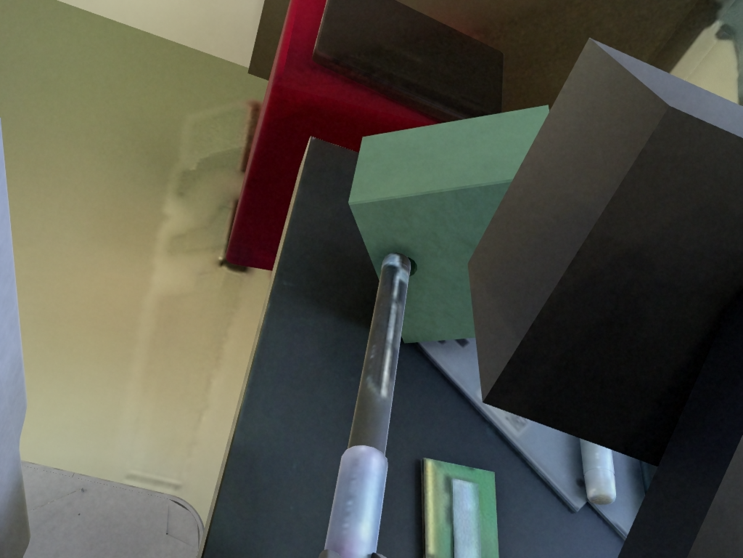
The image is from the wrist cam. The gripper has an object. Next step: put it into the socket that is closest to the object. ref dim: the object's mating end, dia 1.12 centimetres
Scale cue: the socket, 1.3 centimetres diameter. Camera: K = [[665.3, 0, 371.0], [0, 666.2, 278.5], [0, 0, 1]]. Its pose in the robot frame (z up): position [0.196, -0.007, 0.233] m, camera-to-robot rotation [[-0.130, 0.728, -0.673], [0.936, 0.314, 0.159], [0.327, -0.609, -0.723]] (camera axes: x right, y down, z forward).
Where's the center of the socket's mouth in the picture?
(401, 266)
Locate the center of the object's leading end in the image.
(396, 263)
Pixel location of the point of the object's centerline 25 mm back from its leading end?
(390, 302)
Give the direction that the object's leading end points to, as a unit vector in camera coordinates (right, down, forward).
[0.12, -0.60, 0.79]
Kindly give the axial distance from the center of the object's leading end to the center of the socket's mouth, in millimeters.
3.4 mm
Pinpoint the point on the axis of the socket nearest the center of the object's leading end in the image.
(400, 272)
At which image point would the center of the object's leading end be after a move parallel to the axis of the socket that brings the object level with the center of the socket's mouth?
(397, 256)
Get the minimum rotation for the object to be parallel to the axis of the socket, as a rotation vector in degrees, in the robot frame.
[0, 10, 4]
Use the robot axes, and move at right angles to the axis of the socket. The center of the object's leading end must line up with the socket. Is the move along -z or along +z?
-z
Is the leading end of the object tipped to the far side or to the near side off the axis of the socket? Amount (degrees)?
Far side, 10 degrees
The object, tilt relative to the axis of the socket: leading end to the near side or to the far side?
Far side
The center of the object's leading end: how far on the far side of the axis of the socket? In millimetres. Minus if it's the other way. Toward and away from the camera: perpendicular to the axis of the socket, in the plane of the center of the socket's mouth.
-5.4
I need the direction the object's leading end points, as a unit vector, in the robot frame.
[-0.98, 0.05, -0.17]
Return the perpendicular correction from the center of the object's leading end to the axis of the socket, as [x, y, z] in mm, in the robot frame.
[0.0, 3.3, -4.6]
